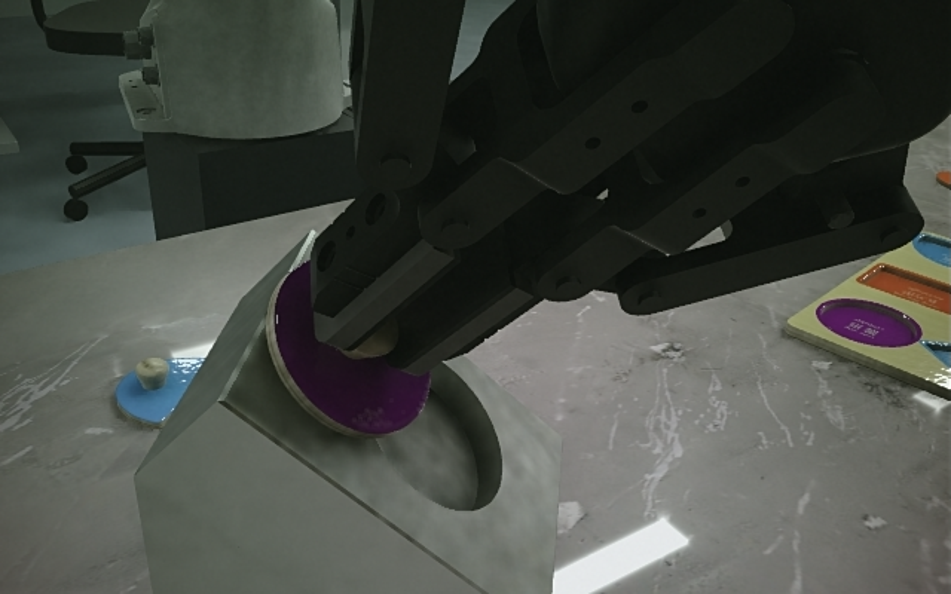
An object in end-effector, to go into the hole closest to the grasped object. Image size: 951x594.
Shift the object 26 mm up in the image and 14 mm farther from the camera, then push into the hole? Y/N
No. That move goes the wrong way. Tilt the object's tail end 5.3° up in the image and 7.6° farther from the camera, pivoting on its leading end. Shift the object 26 mm down in the image and 14 mm farther from the camera. Then guide it straight in.
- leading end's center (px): (348,348)
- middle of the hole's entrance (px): (436,425)
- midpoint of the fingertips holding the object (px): (383,306)
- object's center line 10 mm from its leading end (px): (376,330)
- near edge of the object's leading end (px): (285,388)
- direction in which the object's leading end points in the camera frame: [-0.68, 0.43, 0.59]
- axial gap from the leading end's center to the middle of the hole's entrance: 4 mm
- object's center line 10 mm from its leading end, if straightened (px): (377,324)
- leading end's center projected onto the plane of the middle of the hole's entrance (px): (338,357)
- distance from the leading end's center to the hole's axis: 29 mm
